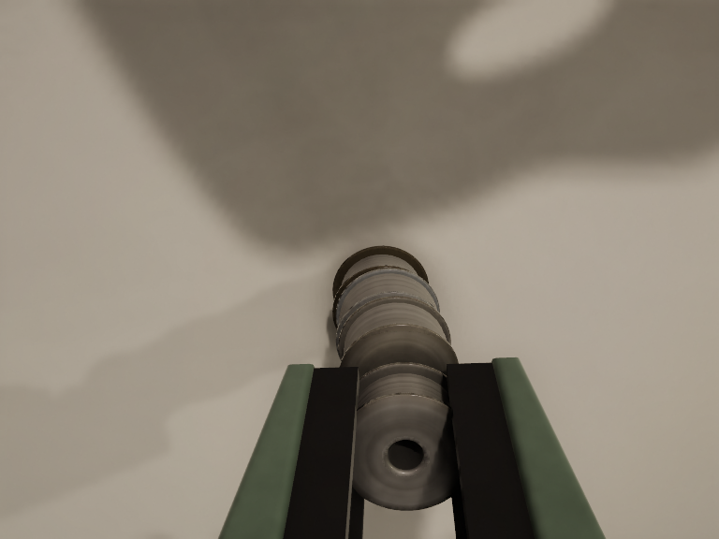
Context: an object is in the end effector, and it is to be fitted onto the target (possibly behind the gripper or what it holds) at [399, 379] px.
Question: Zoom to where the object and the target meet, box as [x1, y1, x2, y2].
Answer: [300, 270, 540, 510]
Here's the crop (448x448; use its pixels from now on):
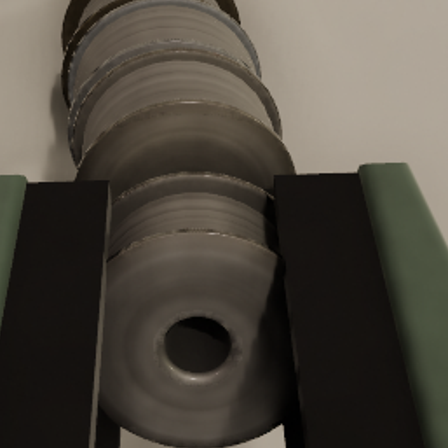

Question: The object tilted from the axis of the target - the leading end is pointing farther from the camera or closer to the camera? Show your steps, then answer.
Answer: If it were straight, the object would be seen about 39° from end-on
It's seen about 32° from end-on
Its back end leans 39 - 32 = 7° closer to the camera, so its leading end points farther from the camera
Final answer: farther

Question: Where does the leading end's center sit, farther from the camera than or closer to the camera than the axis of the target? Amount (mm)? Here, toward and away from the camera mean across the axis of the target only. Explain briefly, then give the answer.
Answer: Leading end at [195, 272], target at [186, 203]
Gap along the axis ≈ 5.7 mm
Pushed straight on, it lands at [190, 235]
Its miss has a component of 32.5 px farther from the camera
Scale that way ≈ 8.38 px/mm
Offset = 32.5 / 8.38 = 3.9 mm
Final answer: farther, 3.9 mm
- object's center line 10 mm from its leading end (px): [197, 336]
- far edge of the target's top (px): [199, 292]
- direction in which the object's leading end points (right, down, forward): [0.05, -0.34, 0.94]
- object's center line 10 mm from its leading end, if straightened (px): [206, 346]
